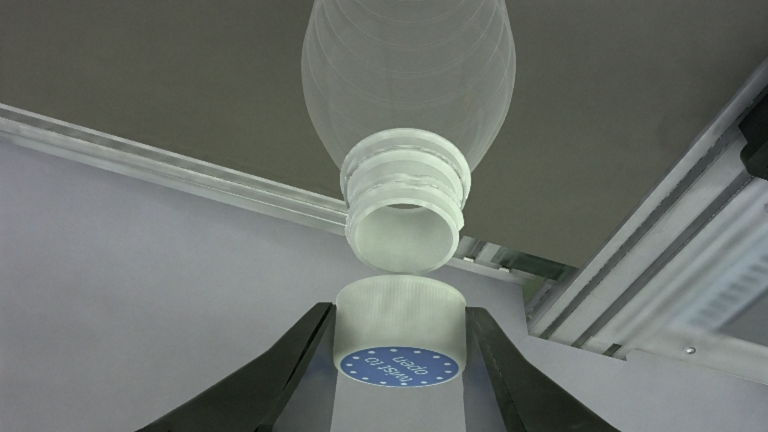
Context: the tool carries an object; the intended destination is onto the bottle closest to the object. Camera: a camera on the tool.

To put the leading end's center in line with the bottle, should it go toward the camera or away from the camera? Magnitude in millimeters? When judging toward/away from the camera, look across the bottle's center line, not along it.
toward, 15 mm

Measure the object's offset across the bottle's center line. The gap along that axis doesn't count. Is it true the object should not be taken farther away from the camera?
Yes

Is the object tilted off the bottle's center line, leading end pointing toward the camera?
yes
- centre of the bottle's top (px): (403, 240)
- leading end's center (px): (400, 304)
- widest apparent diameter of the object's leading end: 130 px
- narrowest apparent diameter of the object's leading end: 55 px
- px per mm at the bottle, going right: 4.4
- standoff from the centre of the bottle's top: 6 mm
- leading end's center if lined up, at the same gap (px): (403, 260)
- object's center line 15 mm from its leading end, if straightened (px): (399, 358)
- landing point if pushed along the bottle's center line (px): (401, 283)
